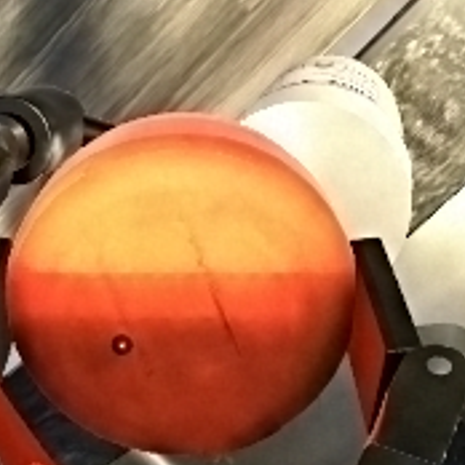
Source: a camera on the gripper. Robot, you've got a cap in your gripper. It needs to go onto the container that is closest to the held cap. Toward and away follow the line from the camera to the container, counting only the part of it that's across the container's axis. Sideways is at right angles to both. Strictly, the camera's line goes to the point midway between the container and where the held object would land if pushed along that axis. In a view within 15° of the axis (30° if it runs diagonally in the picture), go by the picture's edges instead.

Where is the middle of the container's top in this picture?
(305, 208)

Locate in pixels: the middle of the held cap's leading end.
(183, 261)

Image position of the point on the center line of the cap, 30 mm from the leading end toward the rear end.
(180, 314)

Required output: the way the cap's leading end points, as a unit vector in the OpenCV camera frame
[0.07, -0.10, 0.99]

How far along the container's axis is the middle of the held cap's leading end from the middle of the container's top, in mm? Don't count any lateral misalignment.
Hard to tell at this size: about 46 to 70 mm. A closer look would help.

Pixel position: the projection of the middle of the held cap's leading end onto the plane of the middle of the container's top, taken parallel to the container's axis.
(226, 199)

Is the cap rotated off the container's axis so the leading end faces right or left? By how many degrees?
left, 12 deg
